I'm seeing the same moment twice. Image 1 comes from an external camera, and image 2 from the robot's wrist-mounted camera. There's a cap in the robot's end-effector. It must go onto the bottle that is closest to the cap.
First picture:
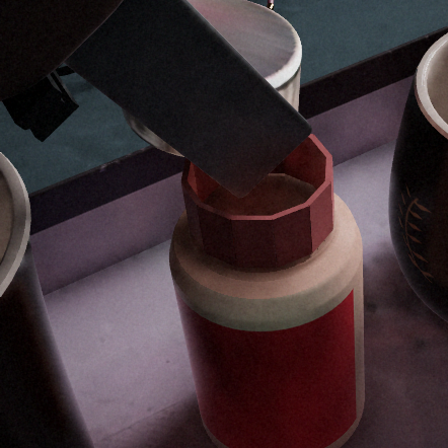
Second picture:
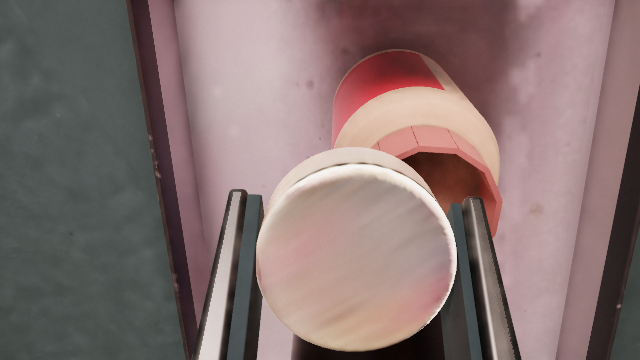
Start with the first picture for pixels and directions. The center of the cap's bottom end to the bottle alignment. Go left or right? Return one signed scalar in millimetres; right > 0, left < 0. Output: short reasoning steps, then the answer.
Leading end at [211, 108], bottle at [257, 169]
Gap along the axis ≈ 6.0 mm
Pushed straight on, it lands at [214, 128]
Its miss has a component of 38.2 px left
Scale that way ≈ 4.27 px/mm
Offset = 38.2 / 4.27 = 8.9 mm
=> 8.9

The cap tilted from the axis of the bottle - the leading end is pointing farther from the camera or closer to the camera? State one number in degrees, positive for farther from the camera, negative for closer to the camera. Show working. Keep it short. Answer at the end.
Leading end at [211, 108]
10 mm back along its center line: [210, 72]
If it were straight, that would be at [206, 73]
The difference has a component of 0.7 px farther from the camera
At about 2.55 px/mm, that's 0.7 / 2.55 = 0.3 mm
Its tail end leans asin(0.3 / 10) = 2° that way, so its leading end points closer to the camera
=> -2

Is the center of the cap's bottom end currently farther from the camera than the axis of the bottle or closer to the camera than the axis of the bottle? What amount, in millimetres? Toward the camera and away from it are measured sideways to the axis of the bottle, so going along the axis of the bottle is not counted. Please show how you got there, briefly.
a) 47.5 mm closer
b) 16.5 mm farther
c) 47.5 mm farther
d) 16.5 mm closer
The first picture: leading end at [211, 108], bottle at [257, 169]
The second picture: leading end at [351, 230], bottle at [428, 213]
Let g be the gap along the axis, d the offset away from the first picture's camera, and s the offset to the right in the first picture
s ≈ -8.9 mm
In the first picture it looks 15.2 mm out along the axis: 0.76 g + 0.65 d + 0.02 s = 15.2
In the second picture it looks -1.6 mm out along the axis: 0.47 g - 0.61 d - 0.63 s = -1.6
Solving: g = 6.1 mm, d = 16.5 mm
=> b

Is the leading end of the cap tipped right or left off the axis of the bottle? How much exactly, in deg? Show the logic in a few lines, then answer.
Leading end at [211, 108]
10 mm back along its center line: [210, 72]
If it were straight, that would be at [206, 73]
The difference has a component of 4.8 px right
At about 4.4 px/mm, that's 4.8 / 4.4 = 1.1 mm
Its tail end leans asin(1.1 / 10) = 6° that way, so its leading end points left
=> 6° left
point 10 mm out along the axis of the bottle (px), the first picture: [253, 135]
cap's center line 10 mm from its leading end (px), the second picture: [353, 248]
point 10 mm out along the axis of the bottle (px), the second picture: [435, 233]
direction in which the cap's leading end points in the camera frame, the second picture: [0.01, -0.29, 0.96]
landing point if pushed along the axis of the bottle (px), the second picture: [351, 218]
